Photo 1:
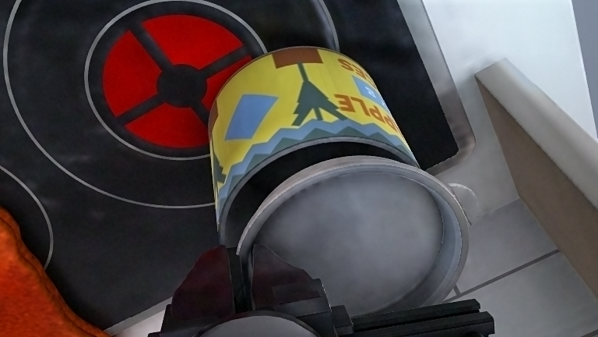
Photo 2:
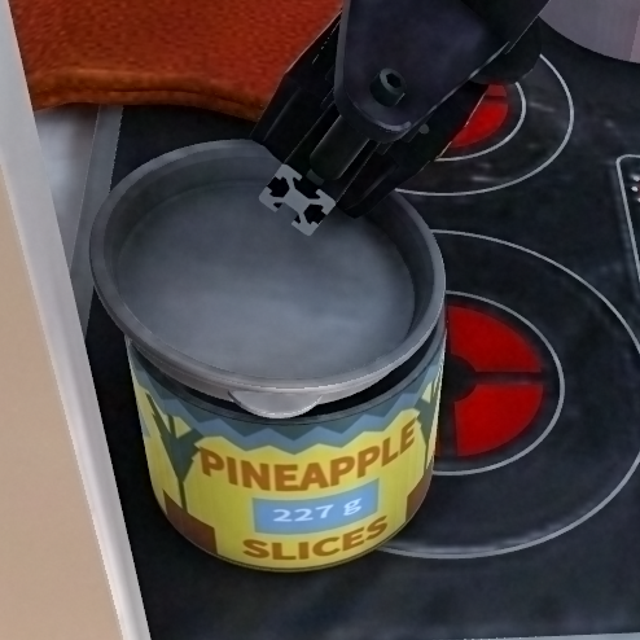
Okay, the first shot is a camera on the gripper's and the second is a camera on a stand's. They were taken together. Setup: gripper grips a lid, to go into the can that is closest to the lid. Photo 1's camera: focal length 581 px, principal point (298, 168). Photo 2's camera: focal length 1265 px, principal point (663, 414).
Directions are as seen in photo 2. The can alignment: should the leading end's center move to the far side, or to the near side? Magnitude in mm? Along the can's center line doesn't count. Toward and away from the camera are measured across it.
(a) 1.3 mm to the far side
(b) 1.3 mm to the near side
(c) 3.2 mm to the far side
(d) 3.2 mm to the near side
c
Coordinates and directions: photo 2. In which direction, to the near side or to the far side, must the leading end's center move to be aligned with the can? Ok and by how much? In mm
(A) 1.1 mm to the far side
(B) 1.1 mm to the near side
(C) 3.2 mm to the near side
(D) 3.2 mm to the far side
D
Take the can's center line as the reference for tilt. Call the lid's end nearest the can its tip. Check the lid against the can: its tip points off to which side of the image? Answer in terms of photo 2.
Left
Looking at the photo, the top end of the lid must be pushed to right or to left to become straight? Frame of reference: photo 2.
left
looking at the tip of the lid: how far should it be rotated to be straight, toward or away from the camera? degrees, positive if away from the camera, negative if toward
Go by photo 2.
-2°
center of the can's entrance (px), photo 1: (326, 224)
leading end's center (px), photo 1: (347, 243)
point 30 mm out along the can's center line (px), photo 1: (351, 306)
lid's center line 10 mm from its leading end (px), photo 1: (355, 266)
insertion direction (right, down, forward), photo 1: [-0.17, -0.61, 0.77]
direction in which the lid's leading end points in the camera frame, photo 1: [-0.14, -0.52, 0.84]
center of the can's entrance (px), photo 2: (290, 303)
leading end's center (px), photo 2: (271, 290)
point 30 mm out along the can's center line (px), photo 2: (286, 190)
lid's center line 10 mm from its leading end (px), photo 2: (276, 254)
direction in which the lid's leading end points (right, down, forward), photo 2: [-0.32, 0.60, 0.73]
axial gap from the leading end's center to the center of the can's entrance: 7.2 mm
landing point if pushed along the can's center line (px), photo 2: (272, 315)
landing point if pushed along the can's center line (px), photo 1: (341, 225)
